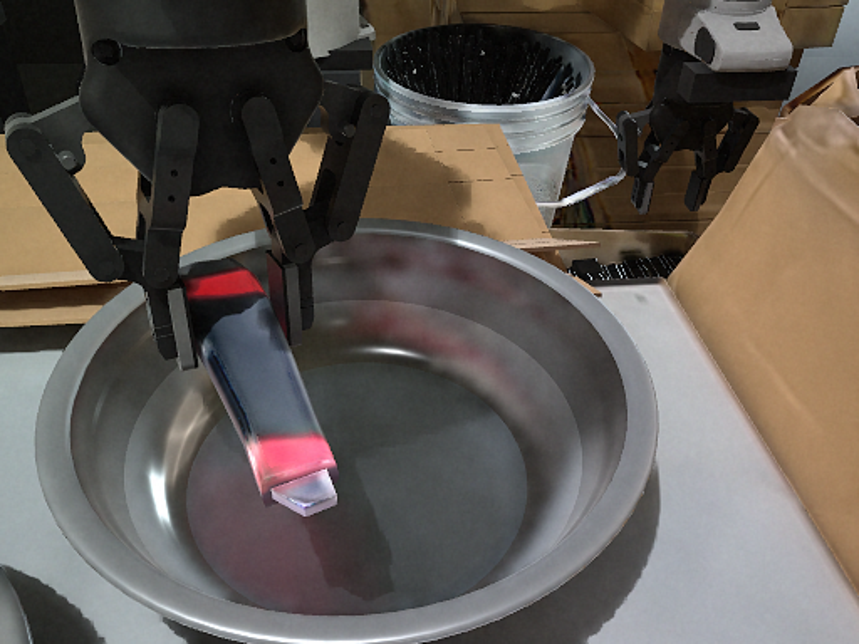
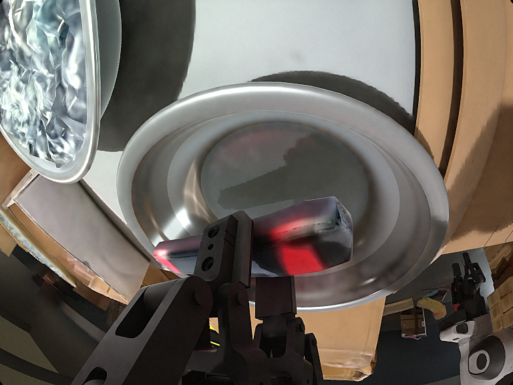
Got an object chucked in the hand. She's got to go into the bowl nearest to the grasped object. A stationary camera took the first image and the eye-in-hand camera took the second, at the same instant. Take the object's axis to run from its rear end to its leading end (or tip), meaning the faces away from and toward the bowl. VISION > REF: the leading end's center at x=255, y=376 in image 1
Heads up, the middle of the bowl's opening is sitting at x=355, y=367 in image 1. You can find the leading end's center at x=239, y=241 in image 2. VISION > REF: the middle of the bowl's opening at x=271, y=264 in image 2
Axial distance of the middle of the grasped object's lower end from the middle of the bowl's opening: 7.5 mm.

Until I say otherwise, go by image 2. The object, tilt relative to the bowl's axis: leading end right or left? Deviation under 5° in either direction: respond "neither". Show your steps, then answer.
Leading end at x=239, y=241
10 mm back along its center line: x=235, y=255
If it were straight, that would be at x=235, y=255
The difference has a component of 0.4 px left
At about 1.71 px/mm, that's 0.4 / 1.71 = 0.2 mm
Its rear end leans asin(0.2 / 10) = 1° that way, so its leading end points right
Answer: neither
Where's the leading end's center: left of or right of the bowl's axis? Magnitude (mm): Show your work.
Leading end at x=239, y=241, bowl at x=271, y=264
Gap along the axis ≈ 7.5 mm
Pushed straight in, it lands at x=242, y=231
Its miss has a component of 34.9 px left
Scale that way ≈ 1.45 px/mm
Offset = 34.9 / 1.45 = 24.1 mm
Answer: Left, 24.1 mm
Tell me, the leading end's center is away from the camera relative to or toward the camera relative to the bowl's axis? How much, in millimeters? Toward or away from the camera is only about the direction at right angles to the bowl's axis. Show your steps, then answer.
Image 2: leading end at x=239, y=241, bowl at x=271, y=264
Image 1: leading end at x=255, y=376, bowl at x=355, y=367
Let g be the gap along the axis, d the offset away from image 2's camera, and s the offset to the right in image 2
s ≈ -24.2 mm
In image 2 it looks -10.4 mm out along the axis: 0.89 g + 0.46 d + 0.04 s = -10.4
In image 1 it looks -41.3 mm across the axis (right is positive): 0.95 d + 0.31 s = -41.3
Solving: g = 7.8 mm, d = -35.6 mm
Answer: Toward, 35.6 mm
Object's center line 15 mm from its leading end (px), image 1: x=250, y=349
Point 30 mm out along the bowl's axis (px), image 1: x=353, y=311
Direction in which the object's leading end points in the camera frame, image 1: [-0.02, 0.78, 0.63]
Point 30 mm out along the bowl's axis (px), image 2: x=264, y=301
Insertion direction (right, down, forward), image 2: [0.19, -0.68, 0.71]
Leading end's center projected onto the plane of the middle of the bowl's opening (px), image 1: x=256, y=390
